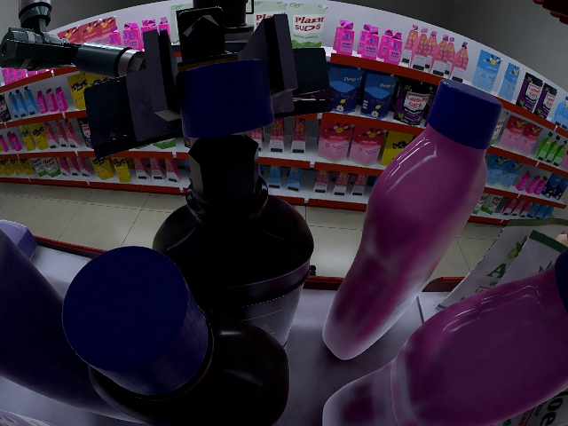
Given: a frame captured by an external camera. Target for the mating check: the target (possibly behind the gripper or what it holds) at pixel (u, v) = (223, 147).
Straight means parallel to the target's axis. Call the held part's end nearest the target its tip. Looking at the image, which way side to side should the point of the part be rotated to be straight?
Left
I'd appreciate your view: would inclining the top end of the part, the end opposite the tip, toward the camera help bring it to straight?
Yes
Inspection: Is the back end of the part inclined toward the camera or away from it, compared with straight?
The back end is inclined 16° away from the camera.
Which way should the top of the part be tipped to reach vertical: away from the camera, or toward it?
toward
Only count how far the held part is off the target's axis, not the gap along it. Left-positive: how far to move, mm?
2.0 mm
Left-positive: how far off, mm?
-2.0 mm
